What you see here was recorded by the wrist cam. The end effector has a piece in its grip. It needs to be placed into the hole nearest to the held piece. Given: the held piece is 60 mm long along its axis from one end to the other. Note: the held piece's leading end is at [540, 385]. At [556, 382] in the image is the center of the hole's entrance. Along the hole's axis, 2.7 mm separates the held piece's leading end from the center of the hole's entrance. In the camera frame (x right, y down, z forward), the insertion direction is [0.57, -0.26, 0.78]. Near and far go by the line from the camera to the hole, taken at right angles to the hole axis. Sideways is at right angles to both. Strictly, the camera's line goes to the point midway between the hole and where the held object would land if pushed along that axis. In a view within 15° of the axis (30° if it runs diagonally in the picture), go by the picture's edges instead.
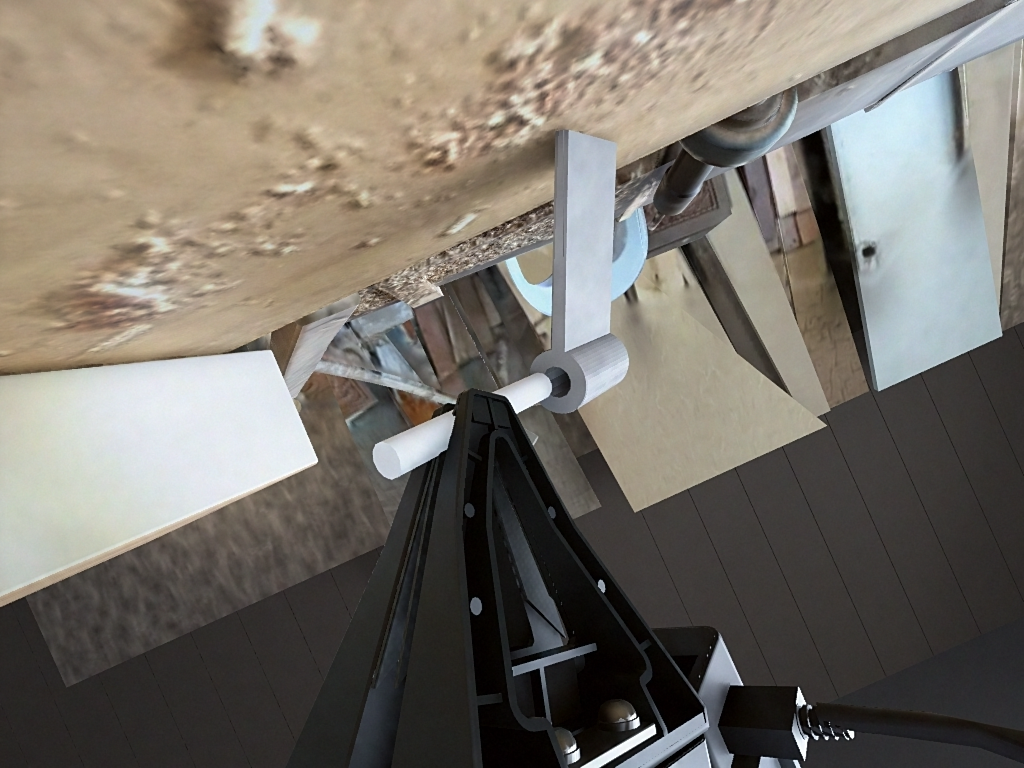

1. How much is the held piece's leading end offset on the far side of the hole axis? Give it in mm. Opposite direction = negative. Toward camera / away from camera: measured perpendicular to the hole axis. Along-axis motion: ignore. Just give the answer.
3.9
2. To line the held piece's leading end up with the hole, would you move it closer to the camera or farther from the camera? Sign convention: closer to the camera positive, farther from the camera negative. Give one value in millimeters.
3.9
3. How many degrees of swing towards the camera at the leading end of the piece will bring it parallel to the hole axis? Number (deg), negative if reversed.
1
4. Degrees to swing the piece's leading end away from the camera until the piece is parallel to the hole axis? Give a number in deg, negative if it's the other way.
-1
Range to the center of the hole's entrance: 15.0 cm
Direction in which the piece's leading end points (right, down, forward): [0.55, -0.24, 0.80]
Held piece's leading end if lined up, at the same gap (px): [551, 384]
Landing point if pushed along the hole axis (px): [544, 383]
